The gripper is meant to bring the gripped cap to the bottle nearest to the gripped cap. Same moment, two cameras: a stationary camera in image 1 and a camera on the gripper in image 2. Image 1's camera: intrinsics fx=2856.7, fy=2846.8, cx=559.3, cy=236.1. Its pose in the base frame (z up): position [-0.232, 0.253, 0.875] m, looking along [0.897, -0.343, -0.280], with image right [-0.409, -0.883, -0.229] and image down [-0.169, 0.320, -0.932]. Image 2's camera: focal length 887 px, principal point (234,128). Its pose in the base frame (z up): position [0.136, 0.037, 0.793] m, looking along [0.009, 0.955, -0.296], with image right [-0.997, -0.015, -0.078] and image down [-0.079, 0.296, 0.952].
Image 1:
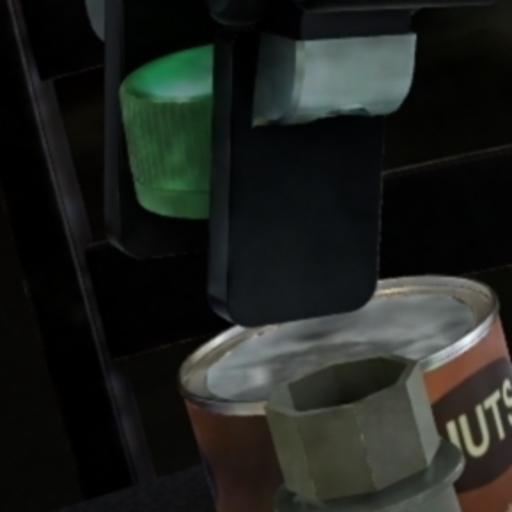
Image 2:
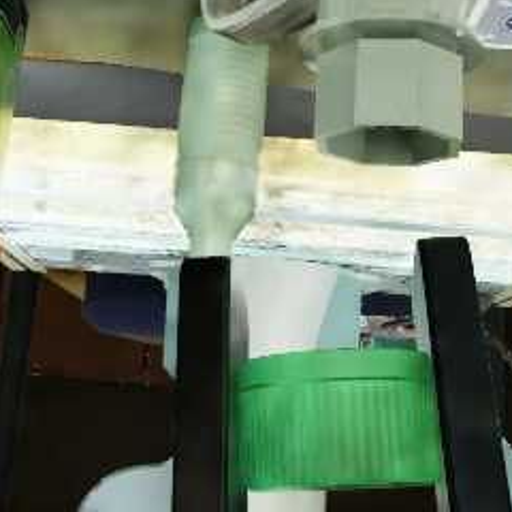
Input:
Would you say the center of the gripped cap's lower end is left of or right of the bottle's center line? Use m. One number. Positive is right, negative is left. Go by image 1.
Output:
-0.006
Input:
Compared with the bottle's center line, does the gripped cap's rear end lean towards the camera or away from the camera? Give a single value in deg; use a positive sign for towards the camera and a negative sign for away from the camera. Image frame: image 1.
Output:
+5
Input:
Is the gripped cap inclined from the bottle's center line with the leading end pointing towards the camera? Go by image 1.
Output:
no
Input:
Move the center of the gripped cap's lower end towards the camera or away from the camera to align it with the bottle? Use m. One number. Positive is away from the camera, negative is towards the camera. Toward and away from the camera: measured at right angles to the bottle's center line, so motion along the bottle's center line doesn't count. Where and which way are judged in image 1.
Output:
-0.004
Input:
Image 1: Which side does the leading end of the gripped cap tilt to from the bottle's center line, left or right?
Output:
left
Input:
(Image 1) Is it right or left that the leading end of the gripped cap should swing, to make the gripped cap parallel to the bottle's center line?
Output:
right
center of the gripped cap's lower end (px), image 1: (236,182)
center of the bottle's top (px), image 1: (341,383)
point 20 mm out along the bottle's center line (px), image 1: (303,243)
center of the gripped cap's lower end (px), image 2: (332,361)
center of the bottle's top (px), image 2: (387,147)
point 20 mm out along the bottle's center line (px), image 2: (383,292)
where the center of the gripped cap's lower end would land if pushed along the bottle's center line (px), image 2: (341,153)
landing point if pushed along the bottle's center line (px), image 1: (294,386)
